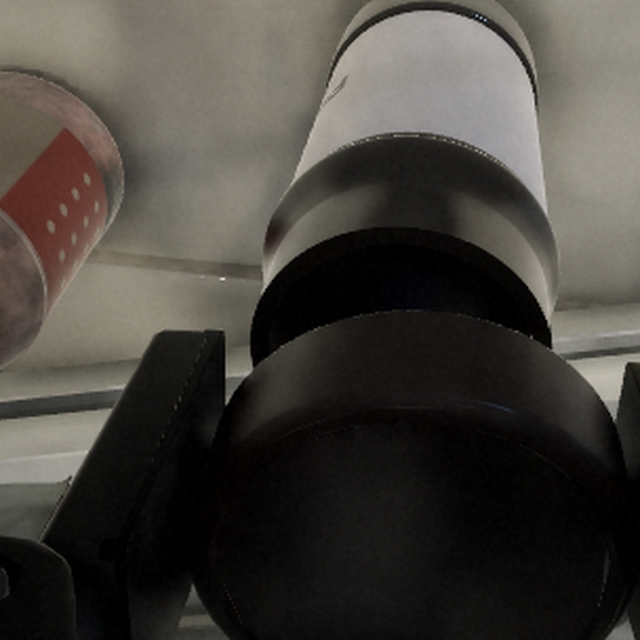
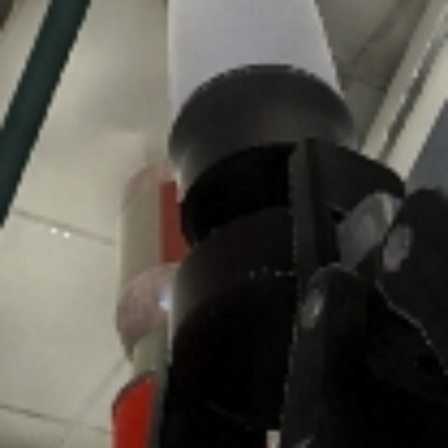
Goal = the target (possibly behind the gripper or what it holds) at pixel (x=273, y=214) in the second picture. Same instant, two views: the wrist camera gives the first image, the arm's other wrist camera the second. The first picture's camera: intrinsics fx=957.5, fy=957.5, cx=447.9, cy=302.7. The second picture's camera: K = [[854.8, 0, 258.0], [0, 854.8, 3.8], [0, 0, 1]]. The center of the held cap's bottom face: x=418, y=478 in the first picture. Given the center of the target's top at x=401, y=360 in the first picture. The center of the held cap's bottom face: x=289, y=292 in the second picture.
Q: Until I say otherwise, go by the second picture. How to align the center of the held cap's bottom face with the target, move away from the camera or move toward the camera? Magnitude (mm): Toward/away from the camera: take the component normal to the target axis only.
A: away, 3.8 mm
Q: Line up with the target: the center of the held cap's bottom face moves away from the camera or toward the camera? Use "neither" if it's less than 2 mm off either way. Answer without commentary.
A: away
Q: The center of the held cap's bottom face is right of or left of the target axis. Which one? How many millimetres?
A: right, 0.5 mm
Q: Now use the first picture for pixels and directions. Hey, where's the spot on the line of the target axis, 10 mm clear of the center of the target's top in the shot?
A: x=395, y=409
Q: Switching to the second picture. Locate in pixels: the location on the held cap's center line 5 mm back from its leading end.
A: x=292, y=314
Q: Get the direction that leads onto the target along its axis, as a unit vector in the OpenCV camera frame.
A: [-0.11, -0.53, 0.84]
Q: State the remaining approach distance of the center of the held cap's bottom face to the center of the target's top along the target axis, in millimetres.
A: 23.7 mm
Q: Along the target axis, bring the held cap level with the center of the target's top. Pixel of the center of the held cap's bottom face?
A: x=274, y=201
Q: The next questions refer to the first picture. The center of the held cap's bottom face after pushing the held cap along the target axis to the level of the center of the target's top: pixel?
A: x=427, y=350
